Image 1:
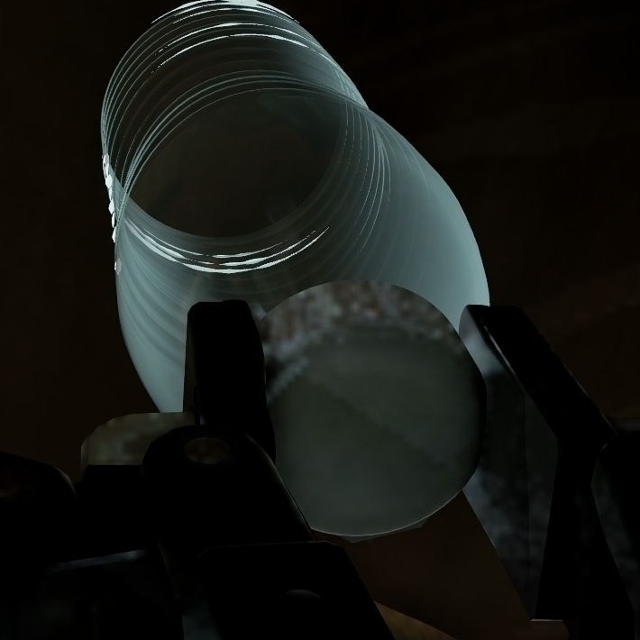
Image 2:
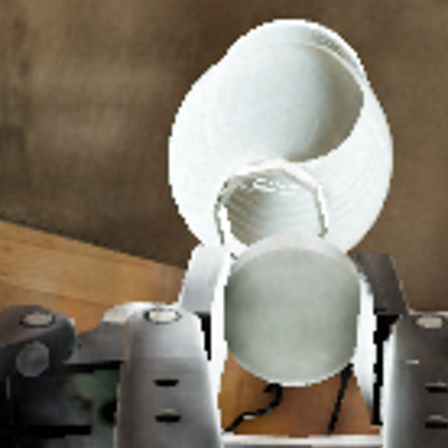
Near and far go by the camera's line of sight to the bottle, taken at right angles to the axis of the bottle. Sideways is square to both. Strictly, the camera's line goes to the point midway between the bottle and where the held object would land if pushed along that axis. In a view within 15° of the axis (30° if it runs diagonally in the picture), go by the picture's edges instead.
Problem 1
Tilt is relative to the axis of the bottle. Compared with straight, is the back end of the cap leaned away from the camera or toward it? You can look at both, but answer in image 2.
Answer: Toward the camera
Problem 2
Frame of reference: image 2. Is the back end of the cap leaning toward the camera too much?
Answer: Yes
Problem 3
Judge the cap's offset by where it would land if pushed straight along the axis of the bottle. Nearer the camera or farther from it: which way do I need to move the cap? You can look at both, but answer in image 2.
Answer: Nearer the camera.
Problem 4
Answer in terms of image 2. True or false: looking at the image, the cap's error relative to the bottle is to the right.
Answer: True
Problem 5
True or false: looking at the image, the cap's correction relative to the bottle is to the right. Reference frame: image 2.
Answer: False
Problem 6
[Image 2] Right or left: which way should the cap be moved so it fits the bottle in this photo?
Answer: left
